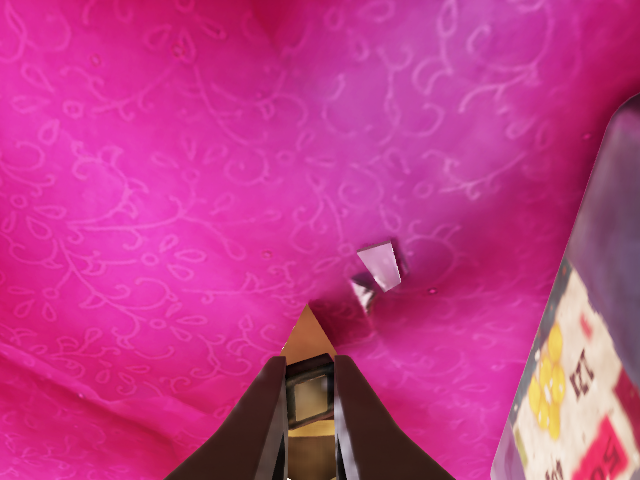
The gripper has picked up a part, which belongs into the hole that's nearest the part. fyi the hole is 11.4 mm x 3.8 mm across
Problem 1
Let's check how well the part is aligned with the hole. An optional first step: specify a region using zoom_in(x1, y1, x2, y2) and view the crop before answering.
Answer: zoom_in(220, 330, 350, 460)
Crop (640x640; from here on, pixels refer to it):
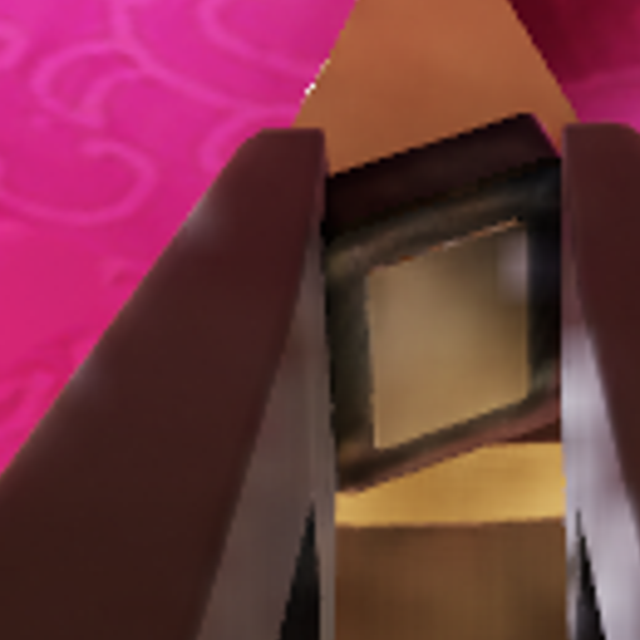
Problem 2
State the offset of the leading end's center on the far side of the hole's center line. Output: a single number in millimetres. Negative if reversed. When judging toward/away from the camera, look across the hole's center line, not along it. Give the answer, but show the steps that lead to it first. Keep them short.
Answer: Leading end at [440, 437], hole at [446, 484]
Gap along the axis ≈ 2.2 mm
Pushed straight in, it lands at [440, 470]
Its miss has a component of 13.8 px away from the camera
Scale that way ≈ 19.5 px/mm
Offset = 13.8 / 19.5 = 0.7 mm
Answer: 0.7
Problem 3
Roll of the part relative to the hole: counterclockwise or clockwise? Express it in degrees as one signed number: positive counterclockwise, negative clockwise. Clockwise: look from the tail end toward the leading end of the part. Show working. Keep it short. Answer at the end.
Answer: Across its leading end, its midline runs from [322, 480] to [554, 396]
Matched to the hole, that would run from [313, 442] to [566, 432]
So it's rolled about 21° counterclockwise
Answer: 21
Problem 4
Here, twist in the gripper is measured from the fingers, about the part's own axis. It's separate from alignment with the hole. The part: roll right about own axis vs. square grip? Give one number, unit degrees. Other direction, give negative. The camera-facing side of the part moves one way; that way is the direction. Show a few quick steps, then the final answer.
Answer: Across its leading end, its midline runs from [322, 480] to [554, 396]
Square in the fingers, that would run from [313, 440] to [566, 435]
So it's rolled about 23° right
Answer: 23
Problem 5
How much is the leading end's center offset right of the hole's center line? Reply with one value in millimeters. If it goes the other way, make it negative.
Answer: -0.2
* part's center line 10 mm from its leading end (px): [434, 273]
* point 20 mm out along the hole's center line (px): [439, 153]
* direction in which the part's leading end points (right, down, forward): [0.01, 0.84, 0.55]
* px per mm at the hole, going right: 23.5
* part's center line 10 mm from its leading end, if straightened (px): [436, 277]
